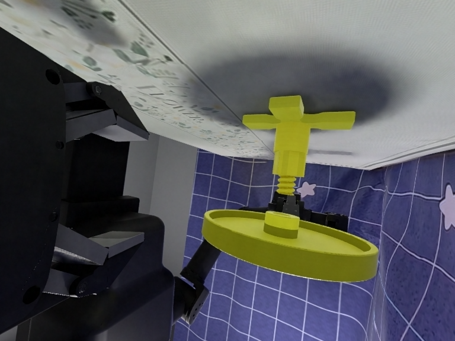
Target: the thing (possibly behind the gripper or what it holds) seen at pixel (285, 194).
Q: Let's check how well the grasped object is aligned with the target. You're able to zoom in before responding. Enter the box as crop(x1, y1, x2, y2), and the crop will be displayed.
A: crop(240, 150, 340, 250)
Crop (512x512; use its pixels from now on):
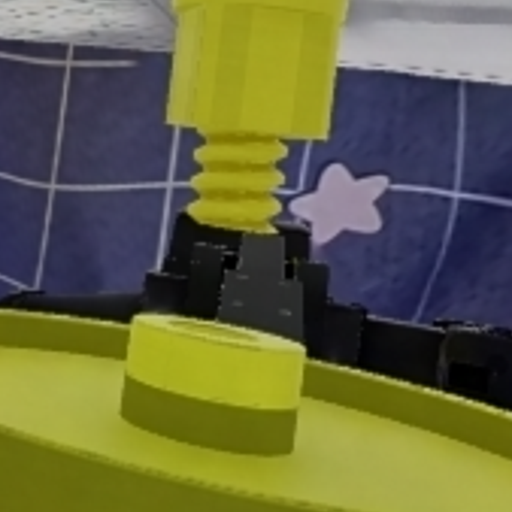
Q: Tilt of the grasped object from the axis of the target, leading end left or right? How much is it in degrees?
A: Right, 1 degree
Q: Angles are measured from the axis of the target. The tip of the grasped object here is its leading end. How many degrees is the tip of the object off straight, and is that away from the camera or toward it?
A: 3°, away from the camera
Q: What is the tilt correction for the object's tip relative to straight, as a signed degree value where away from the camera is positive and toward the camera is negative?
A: -3°
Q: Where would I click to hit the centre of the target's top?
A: (235, 226)
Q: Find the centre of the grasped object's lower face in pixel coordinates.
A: (217, 330)
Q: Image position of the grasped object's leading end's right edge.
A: (305, 347)
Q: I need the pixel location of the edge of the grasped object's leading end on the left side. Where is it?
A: (133, 315)
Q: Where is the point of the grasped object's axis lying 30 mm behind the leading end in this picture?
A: (201, 454)
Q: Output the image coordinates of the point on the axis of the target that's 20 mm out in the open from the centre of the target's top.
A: (225, 306)
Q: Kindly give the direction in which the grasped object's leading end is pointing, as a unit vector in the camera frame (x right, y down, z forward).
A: [0.15, -0.99, 0.07]
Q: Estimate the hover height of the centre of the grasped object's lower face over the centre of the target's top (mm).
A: 25.9 mm
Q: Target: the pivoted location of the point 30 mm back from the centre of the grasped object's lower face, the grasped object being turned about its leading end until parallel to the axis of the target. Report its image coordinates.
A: (202, 452)
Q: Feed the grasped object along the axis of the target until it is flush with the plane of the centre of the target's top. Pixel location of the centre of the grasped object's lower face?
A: (229, 226)
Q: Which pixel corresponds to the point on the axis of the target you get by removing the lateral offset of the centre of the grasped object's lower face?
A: (222, 330)
